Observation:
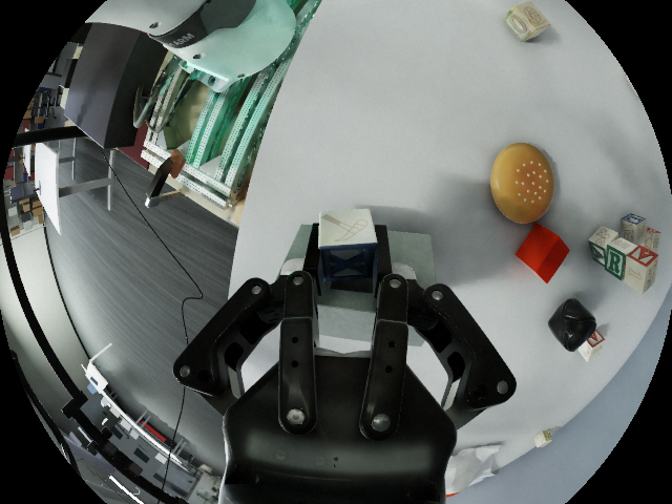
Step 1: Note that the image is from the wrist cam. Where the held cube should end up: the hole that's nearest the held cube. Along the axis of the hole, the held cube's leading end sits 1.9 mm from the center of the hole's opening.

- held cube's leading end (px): (347, 261)
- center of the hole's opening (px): (354, 269)
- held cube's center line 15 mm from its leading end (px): (347, 244)
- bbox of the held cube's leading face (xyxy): [323, 243, 374, 282]
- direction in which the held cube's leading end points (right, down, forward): [0.05, 0.69, 0.72]
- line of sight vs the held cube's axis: 42 deg
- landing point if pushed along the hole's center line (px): (347, 263)
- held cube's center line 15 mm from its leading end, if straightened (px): (346, 244)

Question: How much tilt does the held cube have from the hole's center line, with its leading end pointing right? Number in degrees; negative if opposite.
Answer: -1

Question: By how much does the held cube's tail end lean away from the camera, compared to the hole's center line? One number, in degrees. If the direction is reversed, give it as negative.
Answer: 0

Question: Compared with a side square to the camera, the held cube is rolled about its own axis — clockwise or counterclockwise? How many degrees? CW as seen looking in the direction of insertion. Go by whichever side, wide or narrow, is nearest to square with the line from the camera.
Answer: 3 deg counterclockwise

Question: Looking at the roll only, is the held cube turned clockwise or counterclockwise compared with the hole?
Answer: counterclockwise

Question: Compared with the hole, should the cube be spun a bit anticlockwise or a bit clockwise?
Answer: clockwise

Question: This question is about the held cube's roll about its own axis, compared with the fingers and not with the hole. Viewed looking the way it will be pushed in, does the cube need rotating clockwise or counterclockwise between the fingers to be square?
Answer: clockwise

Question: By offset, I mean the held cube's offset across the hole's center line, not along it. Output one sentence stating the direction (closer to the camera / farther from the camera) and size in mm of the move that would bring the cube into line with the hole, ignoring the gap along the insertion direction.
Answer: Move it 5.3 mm closer to the camera.

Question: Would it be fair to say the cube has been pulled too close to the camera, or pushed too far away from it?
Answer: pushed

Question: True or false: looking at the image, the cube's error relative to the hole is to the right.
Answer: False

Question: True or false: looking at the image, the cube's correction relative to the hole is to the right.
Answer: True
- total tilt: 1 deg
